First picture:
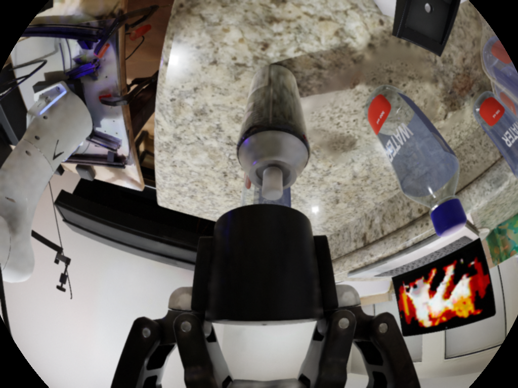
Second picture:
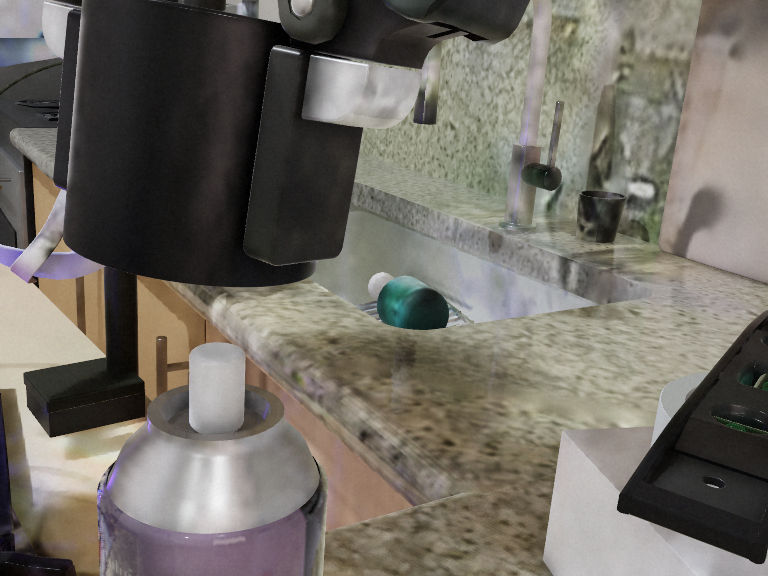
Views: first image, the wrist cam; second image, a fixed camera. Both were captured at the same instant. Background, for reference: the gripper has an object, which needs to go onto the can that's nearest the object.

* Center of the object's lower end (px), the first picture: (263, 232)
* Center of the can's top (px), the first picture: (272, 195)
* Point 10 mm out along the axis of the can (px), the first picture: (271, 210)
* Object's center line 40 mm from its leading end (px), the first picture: (264, 308)
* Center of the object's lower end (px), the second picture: (194, 250)
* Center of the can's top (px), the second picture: (217, 350)
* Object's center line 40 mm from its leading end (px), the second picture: (219, 54)
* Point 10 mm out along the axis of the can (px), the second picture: (218, 306)
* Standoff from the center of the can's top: 0.022 m
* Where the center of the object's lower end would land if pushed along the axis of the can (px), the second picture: (193, 348)
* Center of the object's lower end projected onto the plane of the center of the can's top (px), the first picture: (264, 198)
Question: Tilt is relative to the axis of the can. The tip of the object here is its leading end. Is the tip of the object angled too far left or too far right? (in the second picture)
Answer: Too far left
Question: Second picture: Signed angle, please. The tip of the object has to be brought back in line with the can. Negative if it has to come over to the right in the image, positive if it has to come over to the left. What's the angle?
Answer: -7°
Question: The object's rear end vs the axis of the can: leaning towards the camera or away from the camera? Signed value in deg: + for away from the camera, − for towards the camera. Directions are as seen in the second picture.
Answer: 1
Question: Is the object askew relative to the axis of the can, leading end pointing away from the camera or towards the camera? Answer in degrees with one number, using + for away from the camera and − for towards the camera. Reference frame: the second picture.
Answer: -1
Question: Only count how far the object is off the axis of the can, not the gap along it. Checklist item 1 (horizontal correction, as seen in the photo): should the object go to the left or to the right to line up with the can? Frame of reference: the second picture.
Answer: Right
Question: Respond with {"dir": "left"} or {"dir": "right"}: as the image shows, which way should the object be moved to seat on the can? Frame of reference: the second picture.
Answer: {"dir": "right"}
